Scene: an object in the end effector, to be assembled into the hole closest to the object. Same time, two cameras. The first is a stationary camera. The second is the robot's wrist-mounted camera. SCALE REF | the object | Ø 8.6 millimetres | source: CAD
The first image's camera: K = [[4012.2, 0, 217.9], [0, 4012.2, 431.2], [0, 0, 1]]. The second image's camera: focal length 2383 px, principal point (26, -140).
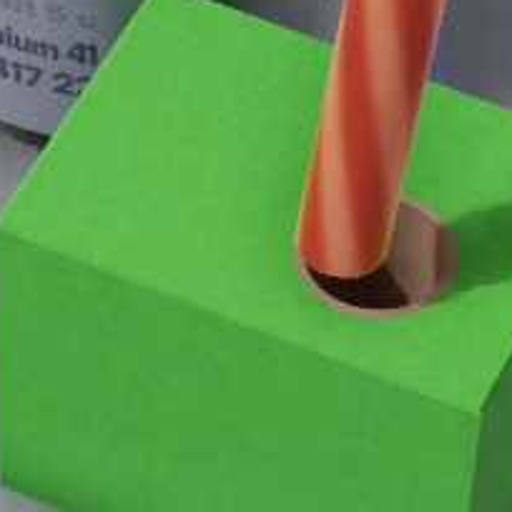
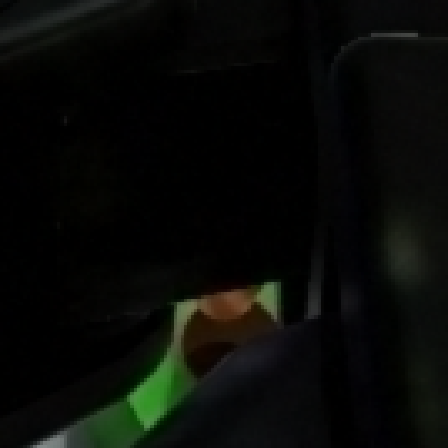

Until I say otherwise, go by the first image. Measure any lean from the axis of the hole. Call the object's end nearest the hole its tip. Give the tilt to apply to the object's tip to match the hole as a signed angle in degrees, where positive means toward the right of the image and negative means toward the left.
+6°
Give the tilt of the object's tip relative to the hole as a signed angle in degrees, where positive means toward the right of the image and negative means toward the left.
-6°
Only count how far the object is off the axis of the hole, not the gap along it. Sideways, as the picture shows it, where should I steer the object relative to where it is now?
Further right
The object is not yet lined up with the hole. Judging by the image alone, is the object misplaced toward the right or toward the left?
Toward the left
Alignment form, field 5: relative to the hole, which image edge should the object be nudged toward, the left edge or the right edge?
Right edge
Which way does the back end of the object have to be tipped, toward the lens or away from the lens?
Toward the lens
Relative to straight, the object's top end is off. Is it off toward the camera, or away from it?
away
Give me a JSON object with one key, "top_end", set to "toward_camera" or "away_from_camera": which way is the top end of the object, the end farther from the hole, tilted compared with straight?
{"top_end": "away_from_camera"}
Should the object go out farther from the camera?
Yes
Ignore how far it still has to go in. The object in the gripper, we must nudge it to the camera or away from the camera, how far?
Away from the camera, 4.9 mm.
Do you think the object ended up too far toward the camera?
Yes
